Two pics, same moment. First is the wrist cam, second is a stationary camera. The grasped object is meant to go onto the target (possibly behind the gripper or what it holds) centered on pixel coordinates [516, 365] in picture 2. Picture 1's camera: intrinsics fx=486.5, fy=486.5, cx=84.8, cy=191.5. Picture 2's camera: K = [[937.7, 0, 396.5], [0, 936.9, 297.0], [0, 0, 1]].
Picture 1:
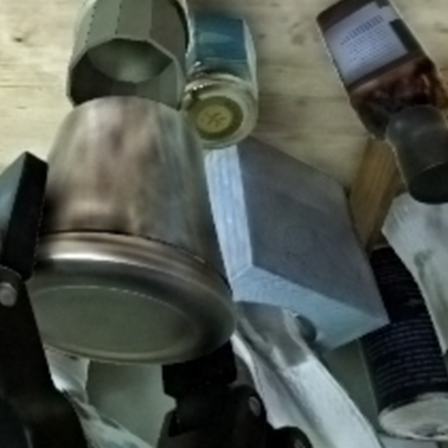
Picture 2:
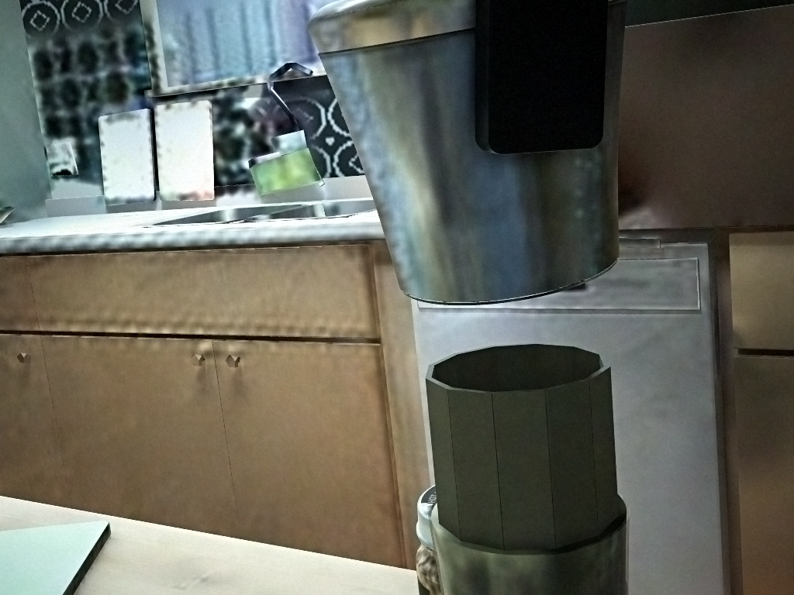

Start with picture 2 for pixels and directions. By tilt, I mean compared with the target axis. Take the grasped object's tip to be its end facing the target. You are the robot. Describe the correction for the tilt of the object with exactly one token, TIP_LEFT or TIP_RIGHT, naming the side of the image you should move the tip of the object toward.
TIP_LEFT

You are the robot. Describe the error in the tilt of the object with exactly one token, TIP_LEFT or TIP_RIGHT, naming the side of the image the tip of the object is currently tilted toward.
TIP_RIGHT

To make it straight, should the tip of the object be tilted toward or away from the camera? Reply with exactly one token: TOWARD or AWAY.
TOWARD

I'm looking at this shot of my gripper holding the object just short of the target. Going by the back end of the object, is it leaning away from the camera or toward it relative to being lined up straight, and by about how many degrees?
Toward the camera, 6°

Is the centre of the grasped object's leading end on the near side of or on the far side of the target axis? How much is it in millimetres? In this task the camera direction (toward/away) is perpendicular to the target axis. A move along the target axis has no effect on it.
Near side, 7.6 mm
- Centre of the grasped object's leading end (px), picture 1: [127, 149]
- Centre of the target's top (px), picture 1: [125, 89]
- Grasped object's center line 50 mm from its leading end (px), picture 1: [111, 287]
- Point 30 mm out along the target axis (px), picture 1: [118, 144]
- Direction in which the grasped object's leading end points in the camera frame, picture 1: [0.14, -0.79, 0.59]
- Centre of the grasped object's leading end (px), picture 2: [507, 268]
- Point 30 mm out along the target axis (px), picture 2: [507, 238]
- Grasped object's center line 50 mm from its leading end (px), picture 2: [472, 36]
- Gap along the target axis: 24.3 mm
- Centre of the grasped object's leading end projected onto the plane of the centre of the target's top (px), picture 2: [515, 375]
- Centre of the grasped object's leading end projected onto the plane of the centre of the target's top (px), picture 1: [132, 106]

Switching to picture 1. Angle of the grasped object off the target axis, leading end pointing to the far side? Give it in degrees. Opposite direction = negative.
-7

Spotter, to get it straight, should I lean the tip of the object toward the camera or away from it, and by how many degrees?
Away from the camera, 7°
